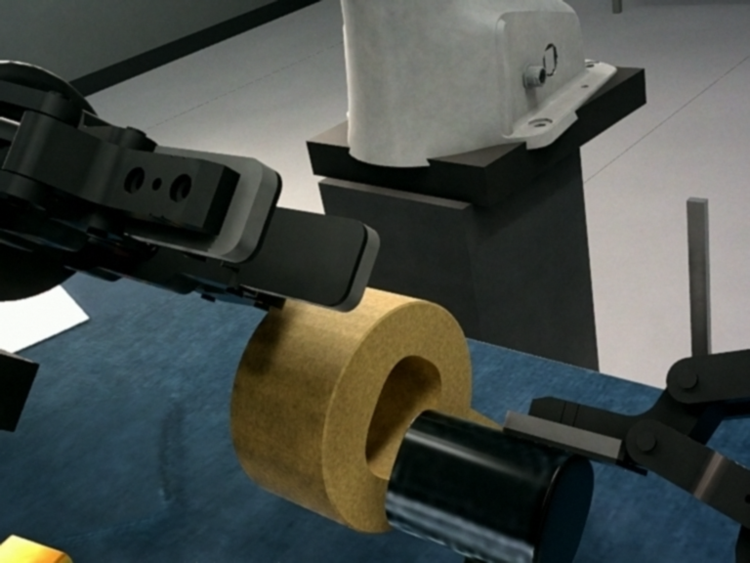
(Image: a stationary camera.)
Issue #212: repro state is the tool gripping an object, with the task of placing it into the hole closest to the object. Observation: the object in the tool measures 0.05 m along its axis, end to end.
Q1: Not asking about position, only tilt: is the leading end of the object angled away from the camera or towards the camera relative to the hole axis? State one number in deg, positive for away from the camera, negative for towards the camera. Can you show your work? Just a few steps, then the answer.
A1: If it were straight, the object would be seen about 57° from end-on
It's seen about 59° from end-on
Its tail end leans 59 - 57 = 2° away from the camera, so its leading end points towards the camera
Answer: -2

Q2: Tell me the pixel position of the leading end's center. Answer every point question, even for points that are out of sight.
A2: (420, 469)

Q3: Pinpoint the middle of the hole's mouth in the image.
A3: (405, 418)

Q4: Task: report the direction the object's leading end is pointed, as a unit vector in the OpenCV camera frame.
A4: [-0.79, -0.17, 0.59]

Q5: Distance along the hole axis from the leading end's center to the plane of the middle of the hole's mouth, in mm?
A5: 10.5 mm

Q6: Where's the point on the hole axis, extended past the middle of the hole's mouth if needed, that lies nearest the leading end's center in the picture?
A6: (431, 427)

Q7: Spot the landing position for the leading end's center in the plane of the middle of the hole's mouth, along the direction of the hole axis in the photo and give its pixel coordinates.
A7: (393, 460)

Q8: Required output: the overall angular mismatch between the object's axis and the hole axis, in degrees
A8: 2°
